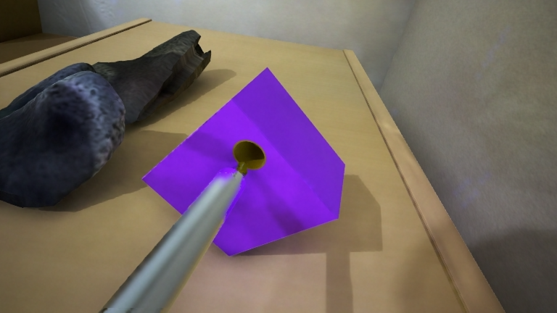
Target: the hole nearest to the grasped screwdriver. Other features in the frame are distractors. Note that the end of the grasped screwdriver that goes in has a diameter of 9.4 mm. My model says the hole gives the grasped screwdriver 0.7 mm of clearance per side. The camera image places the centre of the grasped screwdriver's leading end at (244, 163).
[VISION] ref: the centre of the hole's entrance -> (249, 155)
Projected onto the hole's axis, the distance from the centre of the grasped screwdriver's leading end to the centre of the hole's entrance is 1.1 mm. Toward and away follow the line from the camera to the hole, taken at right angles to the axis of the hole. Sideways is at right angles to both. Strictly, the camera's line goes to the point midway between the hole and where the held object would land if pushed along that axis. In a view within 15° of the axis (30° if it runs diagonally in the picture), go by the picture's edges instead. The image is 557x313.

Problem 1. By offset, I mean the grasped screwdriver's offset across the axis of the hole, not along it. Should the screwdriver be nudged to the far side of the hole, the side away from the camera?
No
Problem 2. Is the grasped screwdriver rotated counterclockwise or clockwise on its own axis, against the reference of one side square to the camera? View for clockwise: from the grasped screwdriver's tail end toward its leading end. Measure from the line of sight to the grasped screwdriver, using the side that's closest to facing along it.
Clockwise
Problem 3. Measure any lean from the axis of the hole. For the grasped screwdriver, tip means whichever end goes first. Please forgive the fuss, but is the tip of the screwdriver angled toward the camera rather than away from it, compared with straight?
No
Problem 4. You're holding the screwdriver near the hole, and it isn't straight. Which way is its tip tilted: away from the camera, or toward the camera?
away
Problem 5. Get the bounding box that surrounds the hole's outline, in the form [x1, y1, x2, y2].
[234, 141, 264, 168]
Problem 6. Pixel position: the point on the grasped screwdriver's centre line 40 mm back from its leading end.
(176, 253)
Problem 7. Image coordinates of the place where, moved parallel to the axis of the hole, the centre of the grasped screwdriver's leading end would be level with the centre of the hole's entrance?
(245, 161)
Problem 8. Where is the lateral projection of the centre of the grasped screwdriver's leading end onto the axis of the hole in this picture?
(247, 157)
